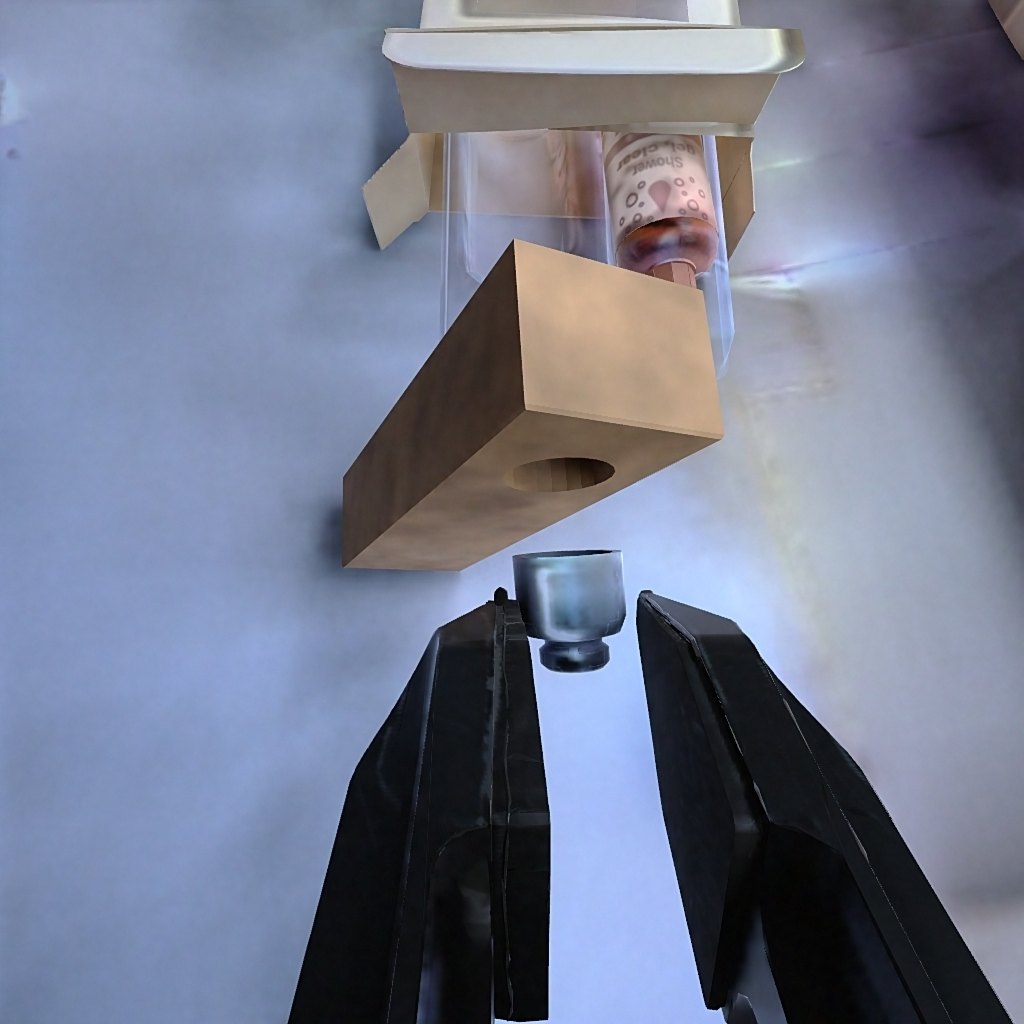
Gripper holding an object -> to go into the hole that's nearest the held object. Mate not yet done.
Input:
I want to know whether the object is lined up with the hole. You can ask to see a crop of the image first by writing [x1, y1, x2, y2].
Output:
[410, 320, 740, 650]
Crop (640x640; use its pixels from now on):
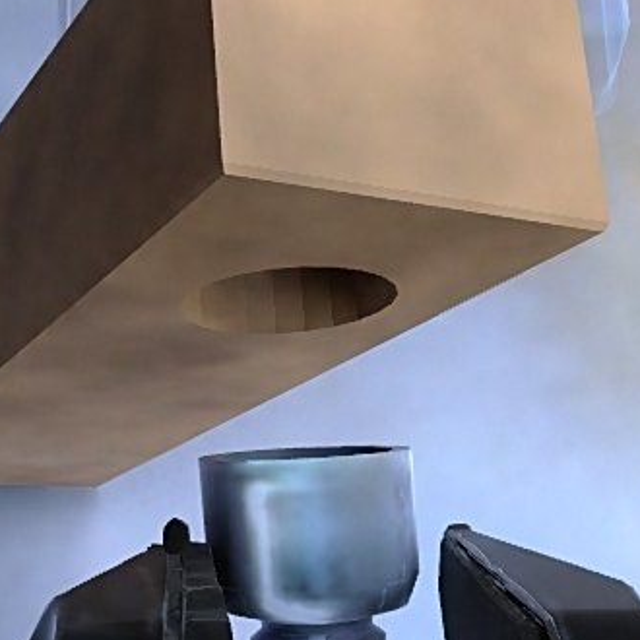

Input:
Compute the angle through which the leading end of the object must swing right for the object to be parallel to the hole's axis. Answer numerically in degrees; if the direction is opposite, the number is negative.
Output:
0

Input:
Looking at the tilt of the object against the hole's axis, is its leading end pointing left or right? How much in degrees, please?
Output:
0°

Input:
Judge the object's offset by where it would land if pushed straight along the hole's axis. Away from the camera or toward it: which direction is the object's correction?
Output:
Toward the camera.

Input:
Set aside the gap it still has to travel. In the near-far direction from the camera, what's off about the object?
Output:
It's too far from the camera.

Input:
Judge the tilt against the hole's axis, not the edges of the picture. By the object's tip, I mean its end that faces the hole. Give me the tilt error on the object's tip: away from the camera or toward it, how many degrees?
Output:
Toward the camera, 15°

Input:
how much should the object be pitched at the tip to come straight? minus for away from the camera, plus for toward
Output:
-15°

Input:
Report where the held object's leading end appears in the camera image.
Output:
(303, 450)

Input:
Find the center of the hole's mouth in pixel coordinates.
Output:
(288, 302)

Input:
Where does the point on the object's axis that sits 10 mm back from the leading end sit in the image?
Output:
(312, 572)

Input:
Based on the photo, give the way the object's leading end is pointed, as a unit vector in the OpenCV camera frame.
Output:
[-0.07, -1.00, 0.01]

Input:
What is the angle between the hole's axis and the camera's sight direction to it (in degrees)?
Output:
72

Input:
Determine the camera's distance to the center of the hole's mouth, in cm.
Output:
10.8 cm

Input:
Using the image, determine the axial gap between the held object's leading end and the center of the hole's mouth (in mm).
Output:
12

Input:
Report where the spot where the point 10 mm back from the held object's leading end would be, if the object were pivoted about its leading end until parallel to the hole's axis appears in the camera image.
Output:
(313, 572)

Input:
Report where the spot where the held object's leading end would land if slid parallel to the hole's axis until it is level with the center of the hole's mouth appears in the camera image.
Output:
(292, 311)
